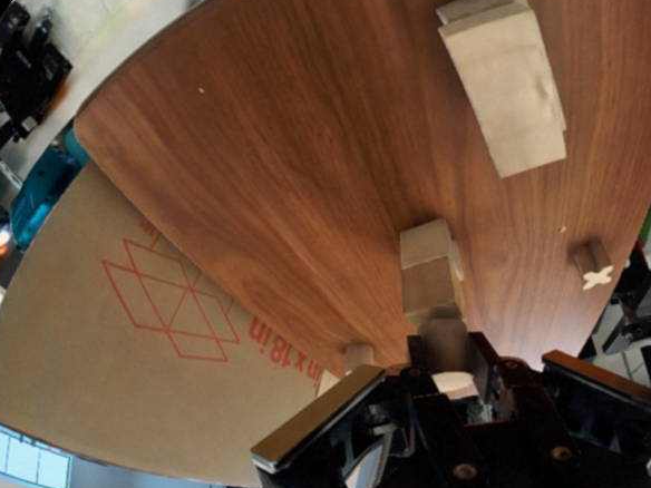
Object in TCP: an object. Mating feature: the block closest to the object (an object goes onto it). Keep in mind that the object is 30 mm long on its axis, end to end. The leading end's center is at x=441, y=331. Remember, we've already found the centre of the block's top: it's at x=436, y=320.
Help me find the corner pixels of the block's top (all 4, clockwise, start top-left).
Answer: x=402, y=314, x=455, y=301, x=468, y=324, x=421, y=336
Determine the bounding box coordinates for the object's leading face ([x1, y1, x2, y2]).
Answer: [415, 317, 467, 343]
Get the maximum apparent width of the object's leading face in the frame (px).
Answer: 52 px
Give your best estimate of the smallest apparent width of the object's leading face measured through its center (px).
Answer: 25 px
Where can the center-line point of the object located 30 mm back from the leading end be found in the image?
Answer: x=447, y=382
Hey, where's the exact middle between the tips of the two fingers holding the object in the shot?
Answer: x=443, y=350
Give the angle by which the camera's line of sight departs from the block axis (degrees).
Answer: 62°
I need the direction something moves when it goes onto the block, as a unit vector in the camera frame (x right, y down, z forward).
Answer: [-0.05, -0.83, 0.56]
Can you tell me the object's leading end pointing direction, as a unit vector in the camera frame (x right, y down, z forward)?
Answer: [-0.05, -0.80, 0.60]
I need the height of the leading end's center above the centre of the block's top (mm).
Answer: 5.6 mm
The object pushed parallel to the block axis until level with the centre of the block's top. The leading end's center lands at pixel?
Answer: x=440, y=321
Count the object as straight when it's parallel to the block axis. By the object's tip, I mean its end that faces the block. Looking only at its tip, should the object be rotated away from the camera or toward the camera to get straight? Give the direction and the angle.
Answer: Toward the camera, 3°
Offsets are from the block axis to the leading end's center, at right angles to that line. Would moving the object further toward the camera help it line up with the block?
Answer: Yes
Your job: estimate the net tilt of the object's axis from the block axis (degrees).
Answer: 3°
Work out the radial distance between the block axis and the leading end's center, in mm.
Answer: 3.1 mm
